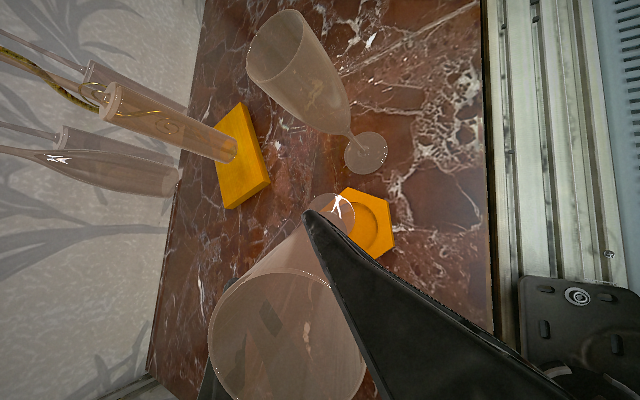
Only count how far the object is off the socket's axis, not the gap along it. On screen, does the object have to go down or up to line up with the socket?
Down
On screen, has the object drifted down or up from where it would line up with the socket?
Up
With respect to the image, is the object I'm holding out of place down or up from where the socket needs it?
up
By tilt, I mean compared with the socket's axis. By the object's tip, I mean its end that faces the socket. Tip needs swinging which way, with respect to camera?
Toward the camera.
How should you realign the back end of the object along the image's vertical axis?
Tilt it up
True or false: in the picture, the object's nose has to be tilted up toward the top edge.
False
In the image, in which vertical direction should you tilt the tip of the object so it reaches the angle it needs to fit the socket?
Down
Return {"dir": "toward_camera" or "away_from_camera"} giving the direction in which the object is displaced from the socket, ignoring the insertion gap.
{"dir": "away_from_camera"}
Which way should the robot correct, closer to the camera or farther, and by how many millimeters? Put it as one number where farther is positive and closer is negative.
-26.8 mm
